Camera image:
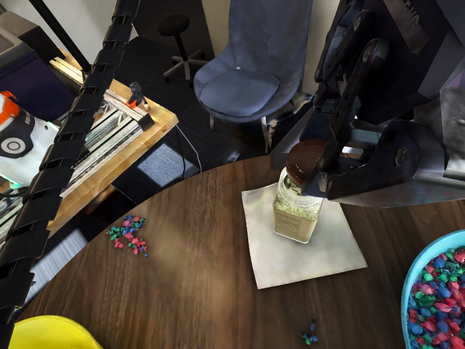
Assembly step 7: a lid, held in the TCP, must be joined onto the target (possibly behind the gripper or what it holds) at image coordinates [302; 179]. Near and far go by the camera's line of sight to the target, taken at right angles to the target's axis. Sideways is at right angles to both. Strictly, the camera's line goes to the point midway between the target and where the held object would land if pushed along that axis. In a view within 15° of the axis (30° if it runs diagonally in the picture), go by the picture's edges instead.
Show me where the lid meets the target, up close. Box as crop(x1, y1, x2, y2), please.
crop(240, 100, 370, 230)
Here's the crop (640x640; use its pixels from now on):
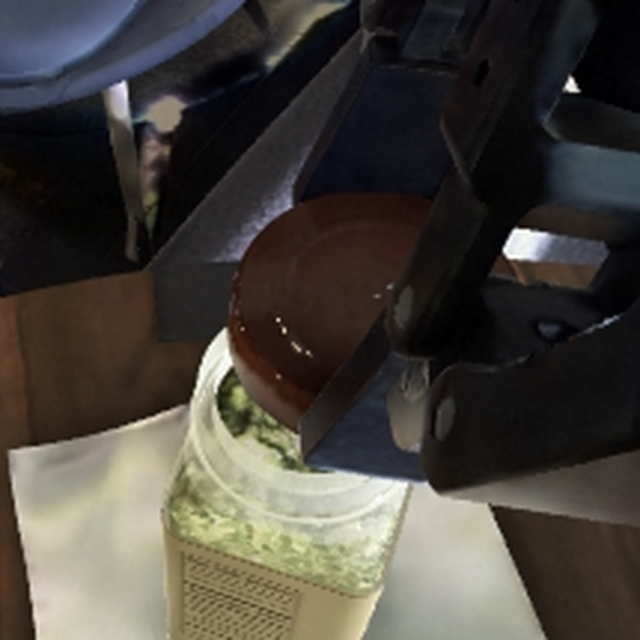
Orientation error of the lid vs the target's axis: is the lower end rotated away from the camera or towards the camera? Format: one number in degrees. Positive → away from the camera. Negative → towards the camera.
1
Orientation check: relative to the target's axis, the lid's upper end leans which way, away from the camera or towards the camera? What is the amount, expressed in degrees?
1° towards
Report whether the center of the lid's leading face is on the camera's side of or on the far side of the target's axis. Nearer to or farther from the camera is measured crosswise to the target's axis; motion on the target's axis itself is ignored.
Far side
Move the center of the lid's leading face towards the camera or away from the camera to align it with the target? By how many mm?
9.2 mm towards
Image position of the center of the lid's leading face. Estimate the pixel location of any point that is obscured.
(363, 336)
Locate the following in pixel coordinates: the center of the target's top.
(309, 390)
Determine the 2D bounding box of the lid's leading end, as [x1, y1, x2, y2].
[227, 231, 507, 456]
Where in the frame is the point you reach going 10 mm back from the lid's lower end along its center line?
(374, 304)
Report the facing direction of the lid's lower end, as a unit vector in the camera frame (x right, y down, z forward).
[0.14, 0.50, 0.85]
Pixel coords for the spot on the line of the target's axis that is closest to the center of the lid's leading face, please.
(312, 374)
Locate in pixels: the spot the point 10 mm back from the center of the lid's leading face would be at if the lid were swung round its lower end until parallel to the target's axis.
(372, 302)
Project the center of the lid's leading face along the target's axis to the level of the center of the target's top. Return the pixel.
(359, 353)
